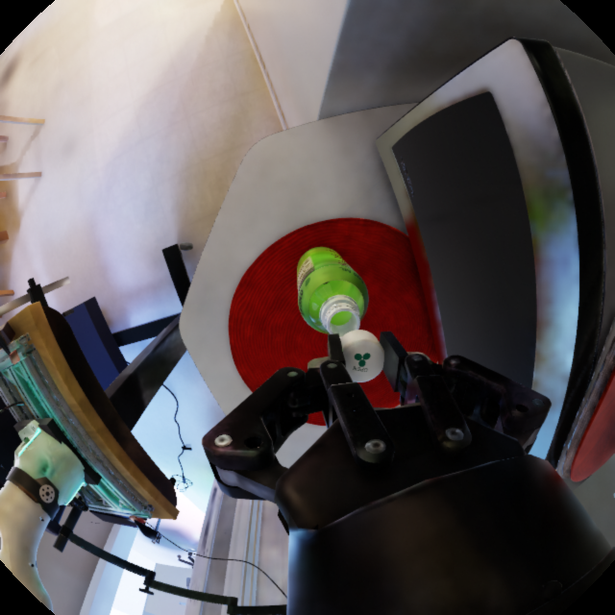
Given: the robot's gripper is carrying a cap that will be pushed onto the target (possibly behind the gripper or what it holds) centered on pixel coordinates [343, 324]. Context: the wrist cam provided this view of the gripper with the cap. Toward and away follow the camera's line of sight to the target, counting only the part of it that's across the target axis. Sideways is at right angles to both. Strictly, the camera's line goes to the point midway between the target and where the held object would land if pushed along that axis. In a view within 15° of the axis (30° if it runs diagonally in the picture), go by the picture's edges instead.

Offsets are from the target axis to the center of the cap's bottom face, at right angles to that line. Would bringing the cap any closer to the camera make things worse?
No
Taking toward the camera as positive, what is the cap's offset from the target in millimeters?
-9 mm
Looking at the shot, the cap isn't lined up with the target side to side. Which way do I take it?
Left
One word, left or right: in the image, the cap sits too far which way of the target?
right
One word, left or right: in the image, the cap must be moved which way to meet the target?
left
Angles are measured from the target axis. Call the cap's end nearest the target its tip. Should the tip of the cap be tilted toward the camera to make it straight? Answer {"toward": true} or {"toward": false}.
{"toward": true}
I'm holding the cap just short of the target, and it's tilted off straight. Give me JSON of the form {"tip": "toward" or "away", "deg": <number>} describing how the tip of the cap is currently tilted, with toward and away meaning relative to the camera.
{"tip": "away", "deg": 6}
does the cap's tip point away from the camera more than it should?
yes
